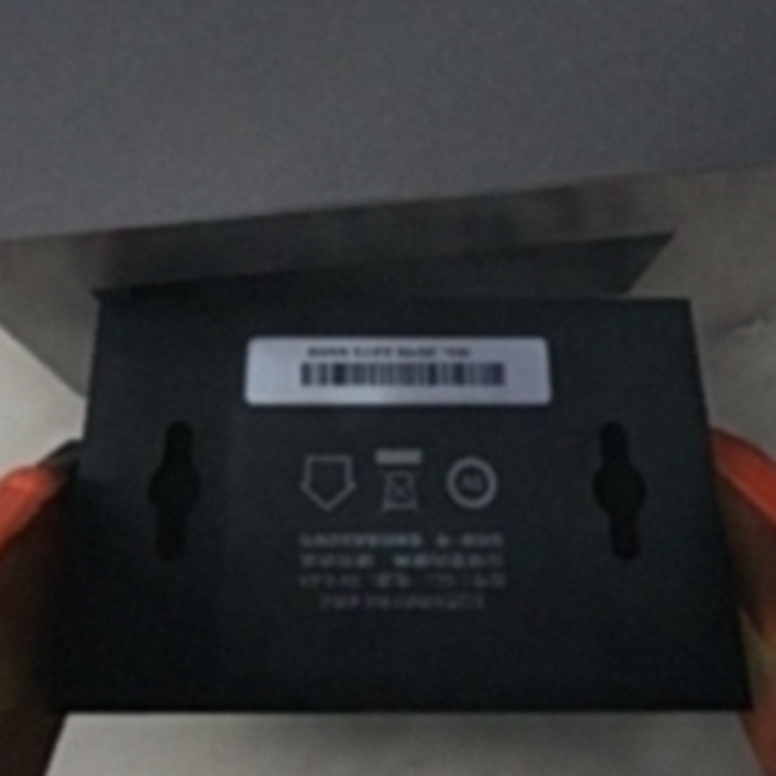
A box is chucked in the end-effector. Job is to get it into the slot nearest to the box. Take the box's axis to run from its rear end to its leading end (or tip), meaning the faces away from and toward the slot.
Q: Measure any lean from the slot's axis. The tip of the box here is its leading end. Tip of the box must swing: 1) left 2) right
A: 1

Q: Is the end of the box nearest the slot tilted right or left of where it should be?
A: right

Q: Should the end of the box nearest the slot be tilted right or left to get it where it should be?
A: left
